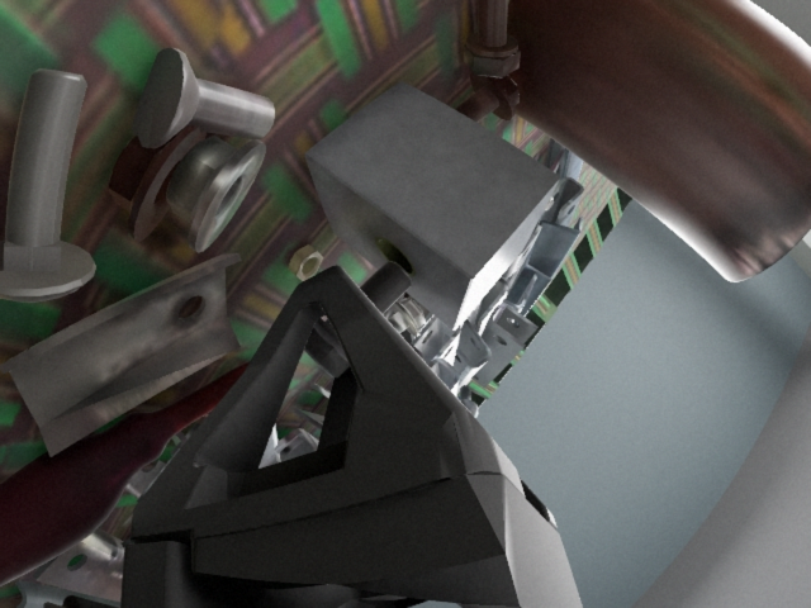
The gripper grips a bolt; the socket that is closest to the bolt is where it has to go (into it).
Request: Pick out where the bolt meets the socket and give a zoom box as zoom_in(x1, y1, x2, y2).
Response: zoom_in(310, 180, 500, 370)
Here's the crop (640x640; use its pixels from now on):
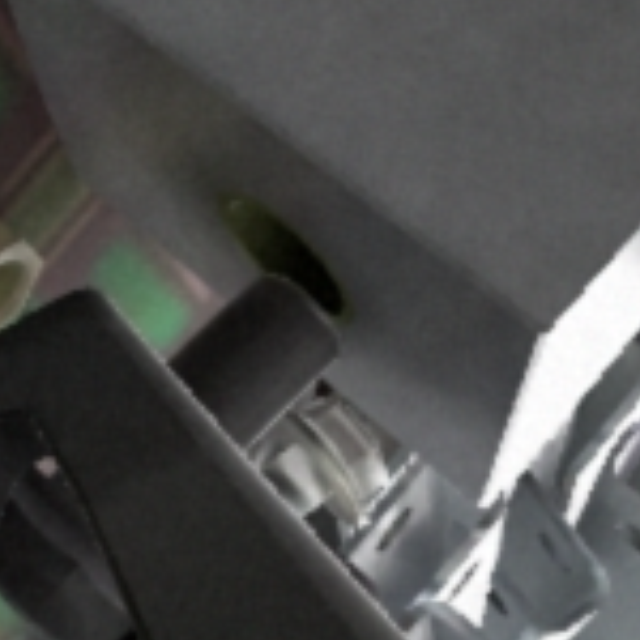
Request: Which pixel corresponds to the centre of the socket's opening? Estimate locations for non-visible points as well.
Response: (285, 259)
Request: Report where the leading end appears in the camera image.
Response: (307, 308)
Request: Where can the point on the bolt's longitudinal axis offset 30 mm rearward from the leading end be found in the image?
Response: (60, 549)
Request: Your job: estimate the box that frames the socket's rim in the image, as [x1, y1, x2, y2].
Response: [227, 201, 344, 315]
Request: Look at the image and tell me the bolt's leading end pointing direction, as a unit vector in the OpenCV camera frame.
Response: [0.70, -0.69, 0.18]
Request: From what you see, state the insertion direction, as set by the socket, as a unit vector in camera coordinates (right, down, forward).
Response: [0.66, -0.71, 0.24]
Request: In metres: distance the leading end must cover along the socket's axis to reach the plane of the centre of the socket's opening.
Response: 0.0020 m
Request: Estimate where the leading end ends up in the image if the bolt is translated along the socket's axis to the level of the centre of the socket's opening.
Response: (321, 293)
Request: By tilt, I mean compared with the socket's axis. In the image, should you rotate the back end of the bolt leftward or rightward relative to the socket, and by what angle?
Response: Rightward, 2°
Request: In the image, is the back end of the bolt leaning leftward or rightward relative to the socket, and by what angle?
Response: Leftward, 2°
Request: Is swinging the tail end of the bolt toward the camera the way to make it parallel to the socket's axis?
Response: yes
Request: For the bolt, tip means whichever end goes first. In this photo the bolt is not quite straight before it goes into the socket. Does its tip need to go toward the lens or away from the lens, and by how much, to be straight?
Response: Away from the lens, 4°
